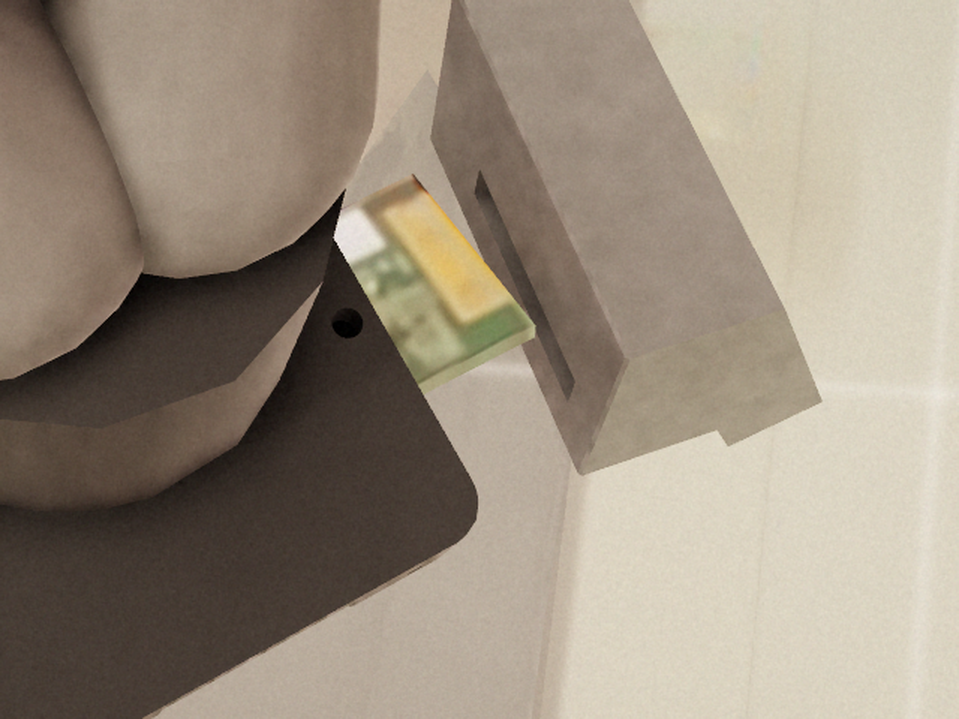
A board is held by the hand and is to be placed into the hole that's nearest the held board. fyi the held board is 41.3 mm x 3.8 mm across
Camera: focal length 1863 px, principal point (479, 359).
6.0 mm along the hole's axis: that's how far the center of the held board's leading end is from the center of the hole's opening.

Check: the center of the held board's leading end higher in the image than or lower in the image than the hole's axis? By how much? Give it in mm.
Higher, 8.2 mm
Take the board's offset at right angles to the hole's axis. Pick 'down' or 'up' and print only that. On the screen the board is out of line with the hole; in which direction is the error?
up
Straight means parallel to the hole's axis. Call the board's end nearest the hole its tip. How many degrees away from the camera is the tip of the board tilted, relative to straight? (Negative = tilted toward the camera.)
3.5°
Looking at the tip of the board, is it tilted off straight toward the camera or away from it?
Away
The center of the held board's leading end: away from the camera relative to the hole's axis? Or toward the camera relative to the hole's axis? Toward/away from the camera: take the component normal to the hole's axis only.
Away
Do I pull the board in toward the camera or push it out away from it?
Pull it in toward the camera, 4.1 mm.
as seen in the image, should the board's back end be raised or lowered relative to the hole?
it should be raised.
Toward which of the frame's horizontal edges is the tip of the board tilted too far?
Toward the top edge
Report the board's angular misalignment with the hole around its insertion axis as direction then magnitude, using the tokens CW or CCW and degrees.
CCW 8.3
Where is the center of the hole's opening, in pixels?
(523, 284)
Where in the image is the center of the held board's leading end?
(474, 252)
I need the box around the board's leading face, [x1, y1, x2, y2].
[416, 171, 535, 337]
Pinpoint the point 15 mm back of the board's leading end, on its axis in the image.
(405, 287)
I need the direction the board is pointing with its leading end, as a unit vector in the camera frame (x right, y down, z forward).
[0.85, -0.45, 0.29]
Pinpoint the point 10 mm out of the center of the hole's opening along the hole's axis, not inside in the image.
(473, 299)
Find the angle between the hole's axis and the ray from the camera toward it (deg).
73.6 deg
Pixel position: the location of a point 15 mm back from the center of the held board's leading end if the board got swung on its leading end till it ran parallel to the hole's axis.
(399, 275)
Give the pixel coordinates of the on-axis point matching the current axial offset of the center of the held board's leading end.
(492, 293)
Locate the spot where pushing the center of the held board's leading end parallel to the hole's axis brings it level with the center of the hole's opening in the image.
(504, 243)
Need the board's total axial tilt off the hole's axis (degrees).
10.3 deg
